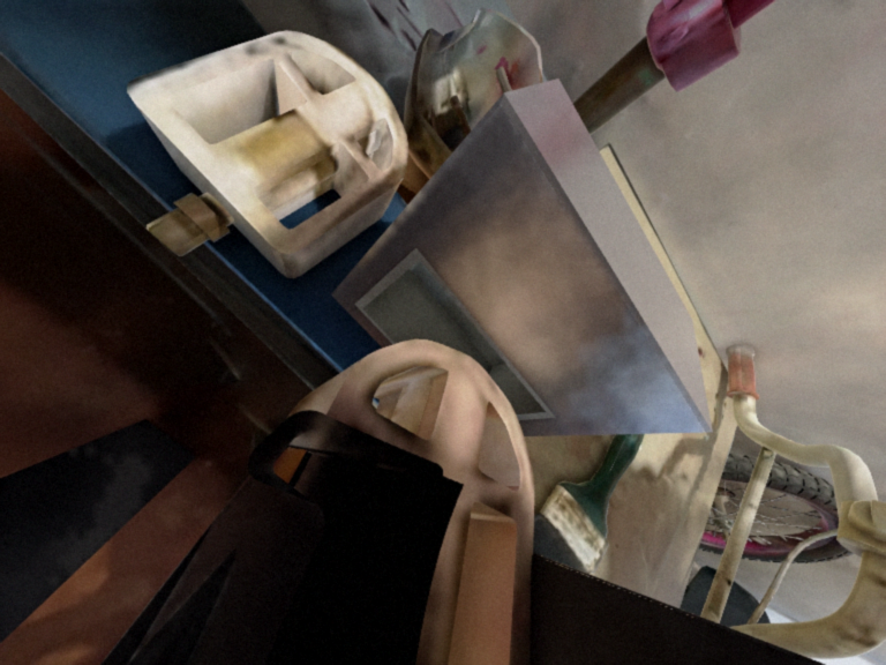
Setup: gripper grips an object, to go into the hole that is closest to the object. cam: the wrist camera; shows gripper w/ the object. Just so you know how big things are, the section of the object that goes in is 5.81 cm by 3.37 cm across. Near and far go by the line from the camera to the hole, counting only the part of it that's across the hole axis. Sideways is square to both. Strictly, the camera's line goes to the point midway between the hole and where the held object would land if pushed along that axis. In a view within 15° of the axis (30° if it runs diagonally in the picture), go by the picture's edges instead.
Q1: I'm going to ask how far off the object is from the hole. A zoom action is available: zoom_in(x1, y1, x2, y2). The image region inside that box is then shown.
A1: zoom_in(320, 110, 670, 460)
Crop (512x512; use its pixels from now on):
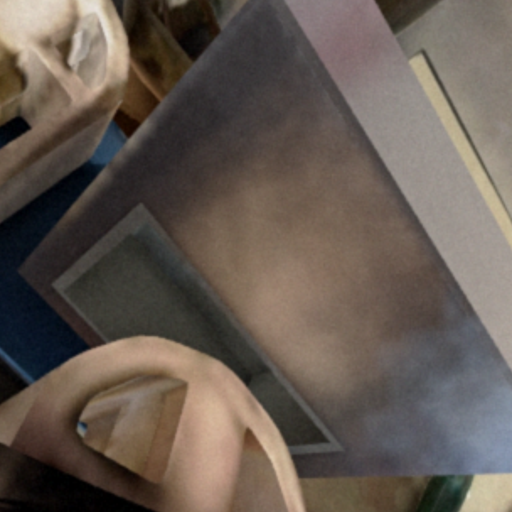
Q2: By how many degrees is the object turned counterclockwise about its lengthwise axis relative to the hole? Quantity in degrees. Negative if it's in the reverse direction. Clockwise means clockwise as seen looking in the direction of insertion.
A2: 0
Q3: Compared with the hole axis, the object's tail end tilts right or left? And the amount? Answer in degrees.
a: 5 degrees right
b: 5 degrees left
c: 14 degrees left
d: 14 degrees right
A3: d
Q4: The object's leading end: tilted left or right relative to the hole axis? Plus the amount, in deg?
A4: 14 degrees left
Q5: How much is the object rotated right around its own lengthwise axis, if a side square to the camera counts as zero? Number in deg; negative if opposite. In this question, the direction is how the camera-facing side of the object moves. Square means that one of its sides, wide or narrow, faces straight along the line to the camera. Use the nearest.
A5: 32
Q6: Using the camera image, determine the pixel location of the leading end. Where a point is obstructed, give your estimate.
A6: [170, 390]
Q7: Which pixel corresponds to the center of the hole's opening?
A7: [188, 362]
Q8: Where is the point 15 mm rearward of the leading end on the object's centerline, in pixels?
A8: [150, 455]
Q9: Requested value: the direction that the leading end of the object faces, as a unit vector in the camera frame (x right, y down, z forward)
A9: [0.24, -0.73, 0.64]
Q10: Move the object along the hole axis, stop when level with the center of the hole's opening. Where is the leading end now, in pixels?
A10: [189, 361]
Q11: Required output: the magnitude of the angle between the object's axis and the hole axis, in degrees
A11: 14
